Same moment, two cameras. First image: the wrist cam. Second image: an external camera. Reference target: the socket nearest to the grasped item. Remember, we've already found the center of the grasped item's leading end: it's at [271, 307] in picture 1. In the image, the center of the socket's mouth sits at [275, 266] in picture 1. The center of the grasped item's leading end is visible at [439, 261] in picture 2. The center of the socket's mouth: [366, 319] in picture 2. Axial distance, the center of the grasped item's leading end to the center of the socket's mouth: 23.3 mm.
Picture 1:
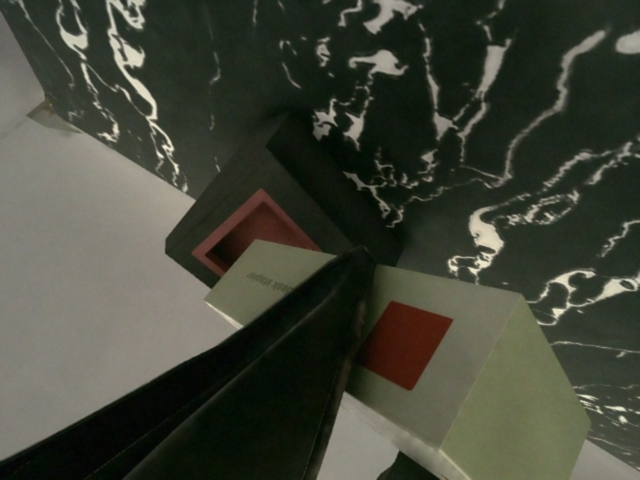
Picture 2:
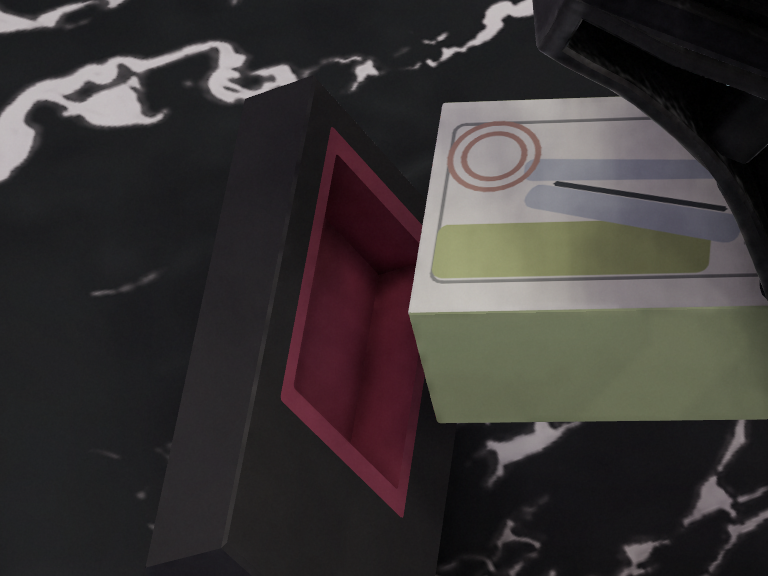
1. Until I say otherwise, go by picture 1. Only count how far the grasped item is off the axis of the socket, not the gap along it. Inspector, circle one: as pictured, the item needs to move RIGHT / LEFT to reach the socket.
Right
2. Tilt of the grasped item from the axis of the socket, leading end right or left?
Left
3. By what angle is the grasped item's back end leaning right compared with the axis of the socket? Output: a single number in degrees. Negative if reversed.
21
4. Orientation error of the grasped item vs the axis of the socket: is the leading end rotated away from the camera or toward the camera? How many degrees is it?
Away, 9 degrees
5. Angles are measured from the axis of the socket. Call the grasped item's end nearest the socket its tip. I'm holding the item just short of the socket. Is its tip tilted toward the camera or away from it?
Away from the camera.
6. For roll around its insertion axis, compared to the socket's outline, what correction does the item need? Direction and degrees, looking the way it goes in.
Counterclockwise 3°
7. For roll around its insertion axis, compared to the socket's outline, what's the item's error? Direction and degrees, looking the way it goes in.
Clockwise 3°
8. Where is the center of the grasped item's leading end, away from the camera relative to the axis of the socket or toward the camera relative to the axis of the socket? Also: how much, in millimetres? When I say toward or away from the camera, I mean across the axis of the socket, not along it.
Away, 4.1 mm
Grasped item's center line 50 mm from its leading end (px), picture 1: [344, 342]
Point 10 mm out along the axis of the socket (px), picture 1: [280, 275]
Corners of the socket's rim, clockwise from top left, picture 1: [203, 255], [263, 199], [337, 275], [286, 322]
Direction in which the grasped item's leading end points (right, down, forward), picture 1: [-0.57, -0.09, 0.81]
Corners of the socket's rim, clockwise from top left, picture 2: [336, 152], [433, 258], [397, 490], [293, 387]
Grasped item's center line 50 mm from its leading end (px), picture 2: [704, 255]
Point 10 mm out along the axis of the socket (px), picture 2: [409, 307]
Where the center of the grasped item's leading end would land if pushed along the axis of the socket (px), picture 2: [337, 292]
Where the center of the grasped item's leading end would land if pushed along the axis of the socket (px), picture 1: [261, 281]
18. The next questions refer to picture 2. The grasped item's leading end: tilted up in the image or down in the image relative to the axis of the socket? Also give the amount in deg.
Up, 15 degrees
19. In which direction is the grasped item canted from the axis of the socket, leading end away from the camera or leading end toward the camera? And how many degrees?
Toward, 17 degrees
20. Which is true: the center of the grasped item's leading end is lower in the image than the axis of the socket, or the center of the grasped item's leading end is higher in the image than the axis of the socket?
Higher
